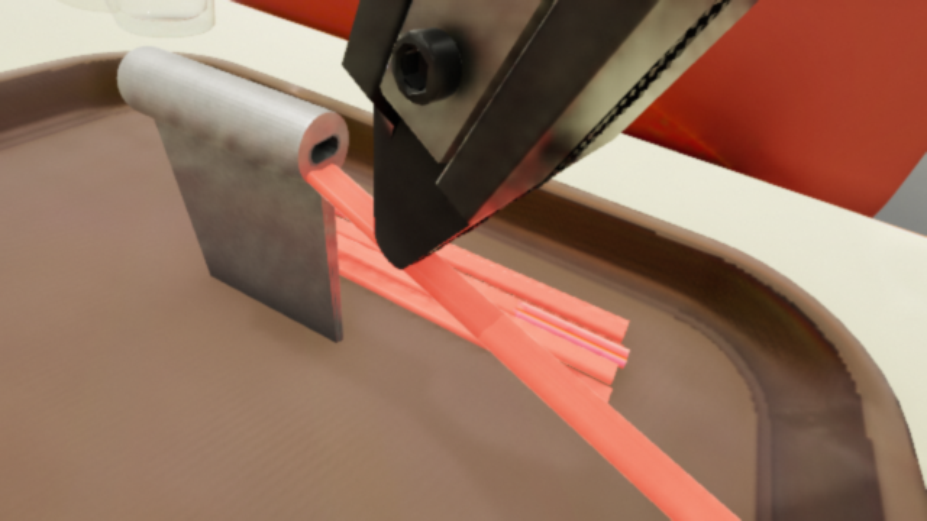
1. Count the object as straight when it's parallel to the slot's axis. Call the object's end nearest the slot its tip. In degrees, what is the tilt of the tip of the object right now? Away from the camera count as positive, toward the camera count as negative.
+6.2°
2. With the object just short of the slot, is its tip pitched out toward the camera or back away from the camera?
Back away from the camera
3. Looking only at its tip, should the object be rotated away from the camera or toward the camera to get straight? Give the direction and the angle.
Toward the camera, 6.2°
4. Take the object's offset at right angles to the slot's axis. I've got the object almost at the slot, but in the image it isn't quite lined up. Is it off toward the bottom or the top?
bottom
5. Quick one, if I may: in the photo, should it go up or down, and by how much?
Up, 4 mm
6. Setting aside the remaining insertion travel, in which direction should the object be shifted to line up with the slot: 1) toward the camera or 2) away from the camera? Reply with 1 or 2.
2
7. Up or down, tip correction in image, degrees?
Down 15.7°
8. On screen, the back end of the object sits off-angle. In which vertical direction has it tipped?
Down
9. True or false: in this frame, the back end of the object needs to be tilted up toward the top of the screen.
True
